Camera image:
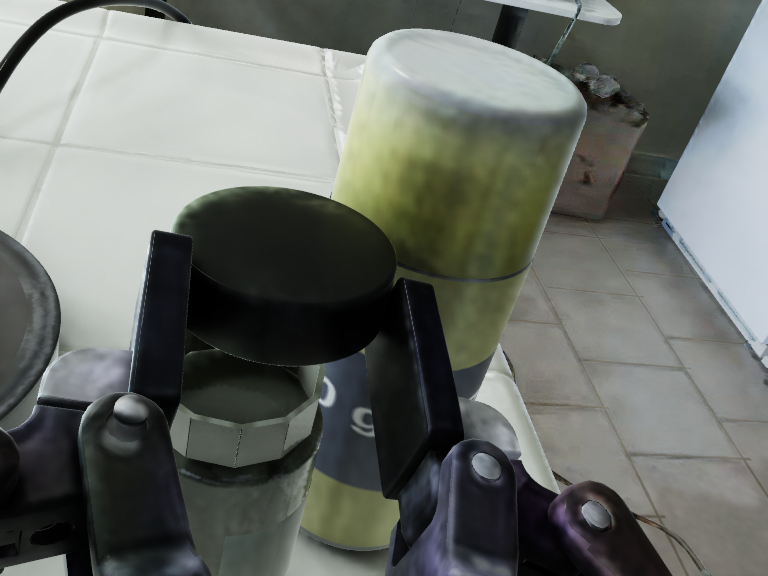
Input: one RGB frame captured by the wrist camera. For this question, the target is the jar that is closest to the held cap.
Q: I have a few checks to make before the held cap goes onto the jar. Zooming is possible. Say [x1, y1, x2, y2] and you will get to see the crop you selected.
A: [60, 110, 450, 500]
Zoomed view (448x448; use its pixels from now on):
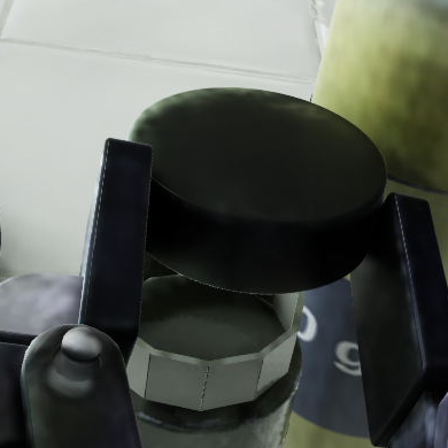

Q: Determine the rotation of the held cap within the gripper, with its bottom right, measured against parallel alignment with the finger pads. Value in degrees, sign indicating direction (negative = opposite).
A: +8

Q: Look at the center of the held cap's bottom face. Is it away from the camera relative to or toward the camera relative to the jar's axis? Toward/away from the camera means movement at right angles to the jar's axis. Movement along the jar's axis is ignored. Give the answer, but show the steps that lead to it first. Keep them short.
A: Bottom at (250, 216), jar at (205, 290)
Gap along the axis ≈ 17.6 mm
Pushed straight on, it lands at (235, 289)
Its miss has a component of 5.8 px away from the camera
Scale that way ≈ 3.55 px/mm
Offset = 5.8 / 3.55 = 1.6 mm
So: away

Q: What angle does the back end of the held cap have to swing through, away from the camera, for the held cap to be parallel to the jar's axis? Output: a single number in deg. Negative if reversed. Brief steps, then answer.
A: If it were straight, the held cap would be seen about 53° from end-on
It's seen about 55° from end-on
Its back end leans 55 - 53 = 2° away from the camera, so its bottom points toward the camera
So: -2

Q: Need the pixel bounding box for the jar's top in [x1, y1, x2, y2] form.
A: [99, 226, 304, 365]

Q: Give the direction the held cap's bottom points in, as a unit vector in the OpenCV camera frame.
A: [-0.20, 0.81, 0.55]

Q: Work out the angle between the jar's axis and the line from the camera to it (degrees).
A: 48°

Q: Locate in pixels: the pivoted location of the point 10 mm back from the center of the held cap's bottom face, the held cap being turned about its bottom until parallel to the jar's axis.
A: (259, 170)

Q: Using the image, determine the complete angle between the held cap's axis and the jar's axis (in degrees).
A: 2°
